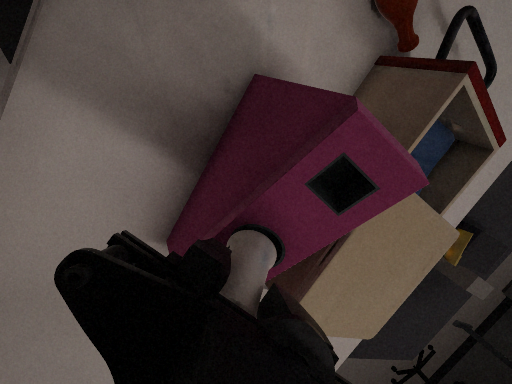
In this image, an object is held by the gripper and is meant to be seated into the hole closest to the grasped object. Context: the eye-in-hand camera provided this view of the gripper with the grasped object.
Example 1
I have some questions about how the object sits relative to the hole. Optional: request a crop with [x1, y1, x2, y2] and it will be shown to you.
[190, 240, 310, 360]
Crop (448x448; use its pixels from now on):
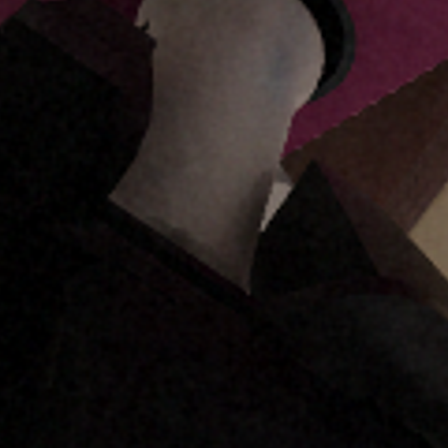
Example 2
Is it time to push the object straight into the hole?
Not yet. Tilt the object's back end 6° away from the camera, pivoting on its leading end. Shift the object 2 mm right. Then guide it straight in.
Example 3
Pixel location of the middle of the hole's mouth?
[250, 27]
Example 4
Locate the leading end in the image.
[230, 41]
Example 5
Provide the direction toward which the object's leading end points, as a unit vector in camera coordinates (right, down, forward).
[0.22, -0.42, 0.88]
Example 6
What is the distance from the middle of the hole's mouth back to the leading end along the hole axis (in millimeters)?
4 mm
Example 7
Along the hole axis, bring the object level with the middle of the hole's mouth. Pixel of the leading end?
[237, 23]
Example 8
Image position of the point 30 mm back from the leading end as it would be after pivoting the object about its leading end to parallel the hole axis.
[165, 196]
